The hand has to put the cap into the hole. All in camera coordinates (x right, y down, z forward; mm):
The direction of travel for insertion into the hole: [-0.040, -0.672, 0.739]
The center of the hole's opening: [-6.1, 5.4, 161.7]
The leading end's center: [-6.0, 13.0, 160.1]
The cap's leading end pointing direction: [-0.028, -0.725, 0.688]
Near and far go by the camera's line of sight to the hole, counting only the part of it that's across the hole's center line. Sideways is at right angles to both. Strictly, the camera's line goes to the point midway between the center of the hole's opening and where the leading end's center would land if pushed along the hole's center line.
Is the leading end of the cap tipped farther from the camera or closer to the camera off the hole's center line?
closer

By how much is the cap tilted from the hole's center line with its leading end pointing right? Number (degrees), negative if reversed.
1

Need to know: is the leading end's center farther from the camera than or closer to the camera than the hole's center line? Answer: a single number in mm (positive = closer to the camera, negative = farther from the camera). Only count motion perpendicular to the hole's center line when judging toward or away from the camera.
-4.6
